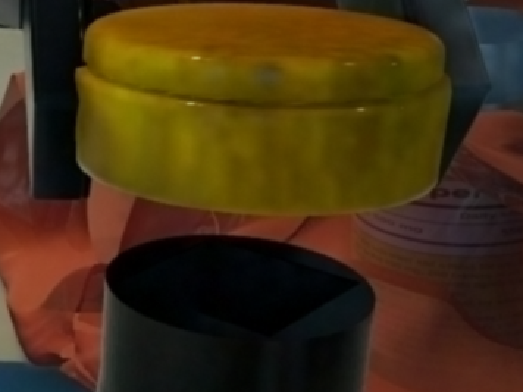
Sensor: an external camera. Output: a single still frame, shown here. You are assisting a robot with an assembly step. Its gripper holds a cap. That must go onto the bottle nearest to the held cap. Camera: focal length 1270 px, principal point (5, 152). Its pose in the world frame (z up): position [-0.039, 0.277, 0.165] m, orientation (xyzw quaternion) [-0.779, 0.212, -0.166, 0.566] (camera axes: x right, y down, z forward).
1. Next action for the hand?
Tilt the cap's back end 2° towards the camera, pivoting on its bottom. Shift the cap 2 mm away from the camera. Then push it straight on.
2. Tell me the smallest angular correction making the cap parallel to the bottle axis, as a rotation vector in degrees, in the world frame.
[2, -1, 0]
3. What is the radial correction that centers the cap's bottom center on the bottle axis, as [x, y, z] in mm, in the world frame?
[1.1, 1.9, 0.0]
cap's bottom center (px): (252, 161)
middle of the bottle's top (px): (238, 281)
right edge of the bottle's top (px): (377, 295)
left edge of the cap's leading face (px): (77, 150)
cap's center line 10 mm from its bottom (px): (258, 74)
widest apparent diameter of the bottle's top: 273 px
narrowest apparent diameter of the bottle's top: 105 px
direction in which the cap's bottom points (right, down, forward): [-0.01, 0.96, 0.26]
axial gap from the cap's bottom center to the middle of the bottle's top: 16 mm
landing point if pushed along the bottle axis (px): (242, 289)
